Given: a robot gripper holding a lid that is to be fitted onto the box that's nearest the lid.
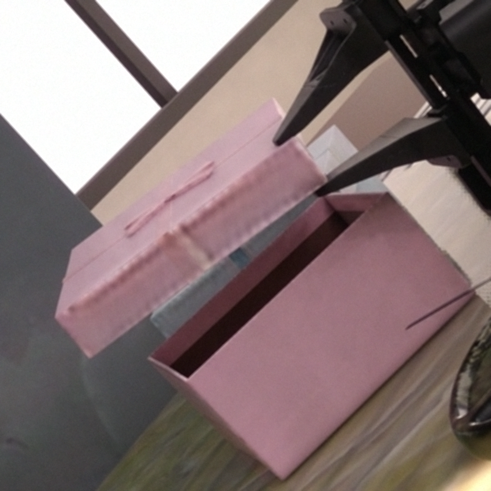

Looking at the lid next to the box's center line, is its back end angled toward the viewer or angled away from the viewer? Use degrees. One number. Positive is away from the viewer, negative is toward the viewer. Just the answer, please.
-4

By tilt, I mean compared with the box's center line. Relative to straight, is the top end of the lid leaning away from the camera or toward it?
It leans 4 degrees toward the camera.

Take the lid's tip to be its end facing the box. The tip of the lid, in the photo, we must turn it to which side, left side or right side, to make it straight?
right

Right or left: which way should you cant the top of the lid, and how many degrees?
Left, 4 degrees

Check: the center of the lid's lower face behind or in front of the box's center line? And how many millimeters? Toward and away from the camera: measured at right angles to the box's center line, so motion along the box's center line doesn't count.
Hard to tell from this view: probably between 19.0 mm in front and 5.0 mm in front. I'd look again from closer, or from another side.

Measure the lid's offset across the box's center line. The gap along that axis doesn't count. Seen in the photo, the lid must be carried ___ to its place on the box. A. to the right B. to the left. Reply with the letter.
A

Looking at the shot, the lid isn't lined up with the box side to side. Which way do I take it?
Right

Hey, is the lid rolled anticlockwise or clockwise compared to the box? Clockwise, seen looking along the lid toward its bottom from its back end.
clockwise

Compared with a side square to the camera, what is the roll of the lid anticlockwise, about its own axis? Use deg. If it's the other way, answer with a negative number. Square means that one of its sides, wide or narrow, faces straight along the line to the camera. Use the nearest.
-7

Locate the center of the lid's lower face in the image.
[204, 238]

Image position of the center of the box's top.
[259, 280]

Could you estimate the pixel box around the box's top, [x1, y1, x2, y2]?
[146, 190, 388, 383]

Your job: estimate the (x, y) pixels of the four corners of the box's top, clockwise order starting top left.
[146, 358], [323, 191], [388, 190], [183, 383]

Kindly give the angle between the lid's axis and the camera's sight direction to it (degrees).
79°

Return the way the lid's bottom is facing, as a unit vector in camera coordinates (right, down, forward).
[0.60, 0.77, 0.21]

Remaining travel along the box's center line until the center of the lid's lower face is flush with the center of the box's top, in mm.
39.4 mm

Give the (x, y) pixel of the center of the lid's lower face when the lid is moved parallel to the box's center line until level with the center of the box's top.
[251, 290]

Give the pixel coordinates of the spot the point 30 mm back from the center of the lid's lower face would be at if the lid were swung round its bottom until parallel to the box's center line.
[168, 198]

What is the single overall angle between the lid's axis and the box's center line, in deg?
5°
